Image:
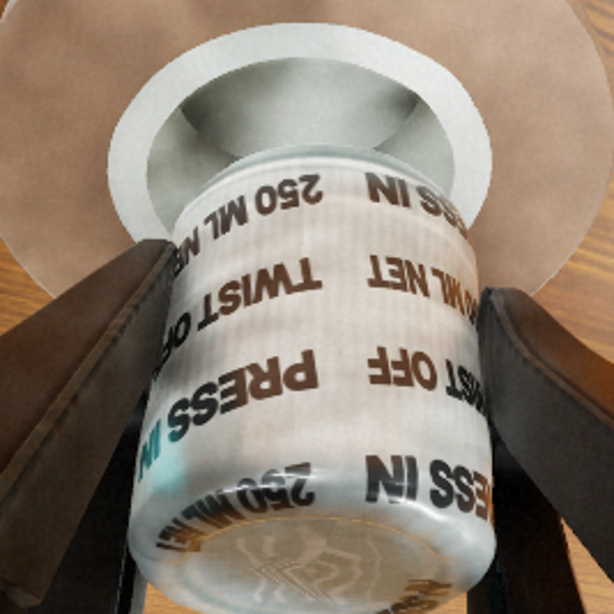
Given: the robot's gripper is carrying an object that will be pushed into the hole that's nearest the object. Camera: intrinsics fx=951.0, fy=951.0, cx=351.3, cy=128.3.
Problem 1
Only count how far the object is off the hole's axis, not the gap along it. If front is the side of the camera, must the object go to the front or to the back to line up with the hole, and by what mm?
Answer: To the front, 5.3 mm.

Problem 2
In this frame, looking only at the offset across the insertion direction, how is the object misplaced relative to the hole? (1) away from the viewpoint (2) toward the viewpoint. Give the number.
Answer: 1

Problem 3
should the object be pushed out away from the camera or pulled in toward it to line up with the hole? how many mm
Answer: pulled in toward the camera, 5.3 mm

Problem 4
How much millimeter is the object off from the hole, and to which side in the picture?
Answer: 2.1 mm to the right

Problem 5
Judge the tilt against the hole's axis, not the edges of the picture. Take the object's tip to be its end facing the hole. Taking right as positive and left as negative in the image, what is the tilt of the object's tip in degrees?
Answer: 3°

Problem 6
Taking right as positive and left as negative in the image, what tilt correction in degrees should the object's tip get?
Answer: -3°

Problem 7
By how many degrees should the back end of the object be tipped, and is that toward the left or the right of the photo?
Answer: 3°, toward the right.

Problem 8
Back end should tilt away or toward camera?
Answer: toward

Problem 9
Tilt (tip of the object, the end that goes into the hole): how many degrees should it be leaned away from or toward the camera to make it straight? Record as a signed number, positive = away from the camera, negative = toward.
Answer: 6°
